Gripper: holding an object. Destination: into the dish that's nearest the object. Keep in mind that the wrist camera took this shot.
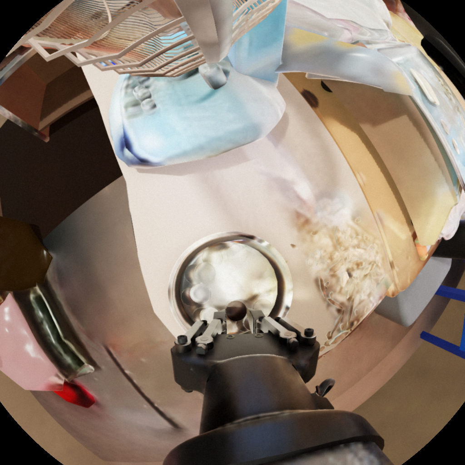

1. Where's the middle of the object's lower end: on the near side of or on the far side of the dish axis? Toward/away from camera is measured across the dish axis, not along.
far side

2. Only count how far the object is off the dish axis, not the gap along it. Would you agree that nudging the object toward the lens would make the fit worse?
No

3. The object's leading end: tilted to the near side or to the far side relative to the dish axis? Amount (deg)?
Can't tell exactly from this view: somewhere between 19° to the near side and 17° to the far side. I'd look again from closer, or from another side.
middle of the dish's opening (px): (231, 295)
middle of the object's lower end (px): (236, 310)
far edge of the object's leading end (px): (238, 320)
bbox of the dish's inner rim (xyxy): [172, 235, 288, 346]
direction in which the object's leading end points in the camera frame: [-0.04, 0.19, 0.98]
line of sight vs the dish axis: 18°

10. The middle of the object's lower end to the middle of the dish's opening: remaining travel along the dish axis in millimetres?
Unclear at this size: probably 0 to 17 mm. A closer look would settle it.
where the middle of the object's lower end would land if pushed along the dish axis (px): (235, 309)
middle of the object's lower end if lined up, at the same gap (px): (231, 296)
